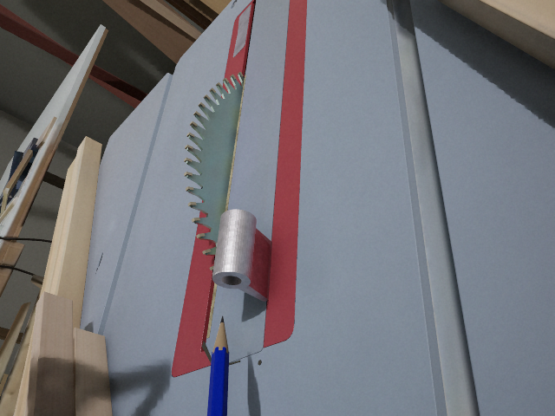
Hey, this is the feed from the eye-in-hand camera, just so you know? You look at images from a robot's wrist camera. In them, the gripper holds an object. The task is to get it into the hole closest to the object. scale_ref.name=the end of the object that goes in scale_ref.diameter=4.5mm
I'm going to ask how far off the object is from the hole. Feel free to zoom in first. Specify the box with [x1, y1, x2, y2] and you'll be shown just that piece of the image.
[170, 250, 290, 370]
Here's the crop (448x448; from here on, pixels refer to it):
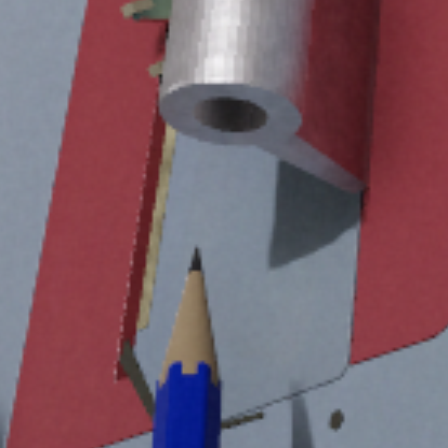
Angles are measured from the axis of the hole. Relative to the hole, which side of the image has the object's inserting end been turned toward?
Left
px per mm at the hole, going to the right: 8.5
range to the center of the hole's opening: 21.7 cm
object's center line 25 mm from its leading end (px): (187, 422)
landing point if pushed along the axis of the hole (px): (213, 113)
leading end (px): (197, 248)
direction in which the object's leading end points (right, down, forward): [-0.06, -0.51, 0.86]
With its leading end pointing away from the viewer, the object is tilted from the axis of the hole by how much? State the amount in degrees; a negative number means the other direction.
25
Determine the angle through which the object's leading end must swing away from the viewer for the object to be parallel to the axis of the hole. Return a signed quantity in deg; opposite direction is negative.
-25
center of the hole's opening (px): (230, 115)
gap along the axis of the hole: 16.8 mm
